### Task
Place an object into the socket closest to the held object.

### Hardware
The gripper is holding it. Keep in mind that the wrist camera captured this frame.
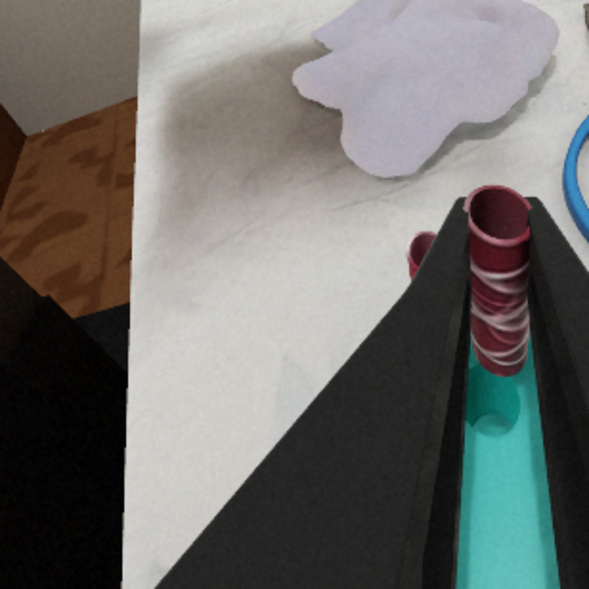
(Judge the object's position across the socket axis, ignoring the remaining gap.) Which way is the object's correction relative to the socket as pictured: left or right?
Left
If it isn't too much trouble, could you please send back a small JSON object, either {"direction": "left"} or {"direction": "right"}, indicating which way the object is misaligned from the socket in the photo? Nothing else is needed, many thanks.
{"direction": "right"}
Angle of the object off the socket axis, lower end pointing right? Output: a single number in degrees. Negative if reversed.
-3
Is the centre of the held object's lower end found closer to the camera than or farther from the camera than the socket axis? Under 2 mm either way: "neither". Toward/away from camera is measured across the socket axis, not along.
Farther
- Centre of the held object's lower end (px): (499, 345)
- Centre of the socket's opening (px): (489, 398)
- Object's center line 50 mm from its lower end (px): (499, 232)
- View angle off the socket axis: 19 degrees
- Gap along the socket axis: 10.9 mm
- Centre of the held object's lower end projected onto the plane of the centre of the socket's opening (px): (501, 364)
